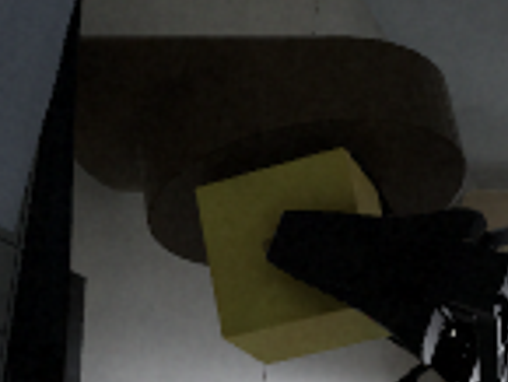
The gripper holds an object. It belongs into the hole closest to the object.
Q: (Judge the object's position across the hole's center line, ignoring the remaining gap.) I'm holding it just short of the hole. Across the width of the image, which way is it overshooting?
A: To the left.
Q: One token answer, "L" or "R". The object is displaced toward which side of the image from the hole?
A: L
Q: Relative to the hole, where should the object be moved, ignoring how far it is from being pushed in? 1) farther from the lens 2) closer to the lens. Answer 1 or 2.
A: 1
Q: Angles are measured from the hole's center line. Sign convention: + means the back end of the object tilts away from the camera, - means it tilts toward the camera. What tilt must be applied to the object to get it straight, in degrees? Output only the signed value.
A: -9
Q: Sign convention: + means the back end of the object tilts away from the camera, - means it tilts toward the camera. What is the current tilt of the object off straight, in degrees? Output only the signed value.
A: +9
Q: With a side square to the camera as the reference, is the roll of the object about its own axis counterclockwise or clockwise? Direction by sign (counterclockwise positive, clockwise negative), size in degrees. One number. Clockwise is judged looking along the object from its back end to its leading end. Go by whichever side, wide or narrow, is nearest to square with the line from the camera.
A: 11
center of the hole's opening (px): (306, 202)
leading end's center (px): (287, 188)
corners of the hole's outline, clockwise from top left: (214, 191), (359, 151), (393, 212), (258, 248)
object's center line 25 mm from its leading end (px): (300, 247)
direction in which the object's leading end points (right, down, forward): [-0.15, -0.93, 0.33]
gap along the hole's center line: 5 mm
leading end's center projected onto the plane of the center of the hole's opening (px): (285, 175)
